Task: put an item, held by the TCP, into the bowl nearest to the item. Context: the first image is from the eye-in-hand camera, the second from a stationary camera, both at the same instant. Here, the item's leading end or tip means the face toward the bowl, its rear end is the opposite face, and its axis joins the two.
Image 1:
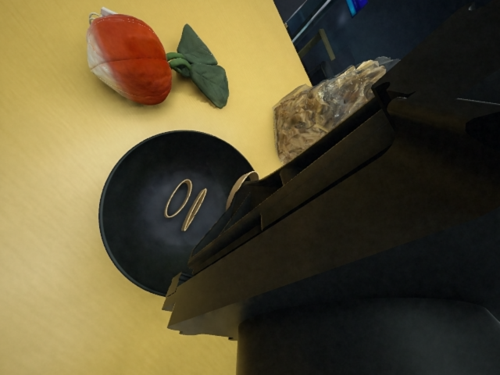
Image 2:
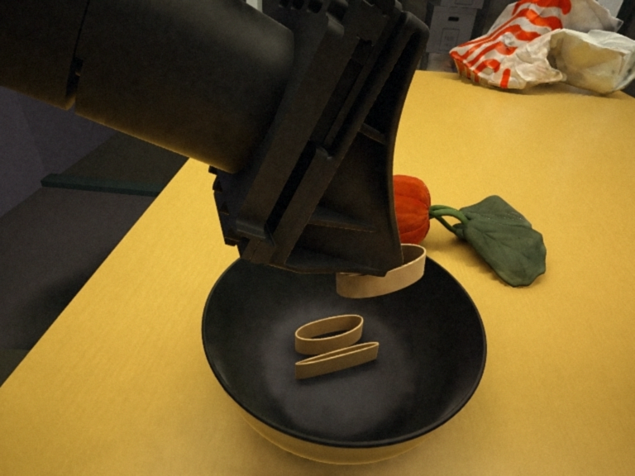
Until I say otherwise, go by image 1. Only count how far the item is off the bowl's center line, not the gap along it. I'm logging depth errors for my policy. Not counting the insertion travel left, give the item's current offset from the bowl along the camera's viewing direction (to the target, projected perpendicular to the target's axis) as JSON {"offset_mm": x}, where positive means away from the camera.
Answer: {"offset_mm": 19.5}
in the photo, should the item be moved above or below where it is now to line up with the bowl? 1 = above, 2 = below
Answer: 2
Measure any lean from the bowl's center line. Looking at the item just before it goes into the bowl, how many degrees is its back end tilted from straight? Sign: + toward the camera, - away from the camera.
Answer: +6°
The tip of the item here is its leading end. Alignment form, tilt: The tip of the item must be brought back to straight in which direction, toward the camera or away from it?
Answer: The tip must be brought back 6° toward the camera.
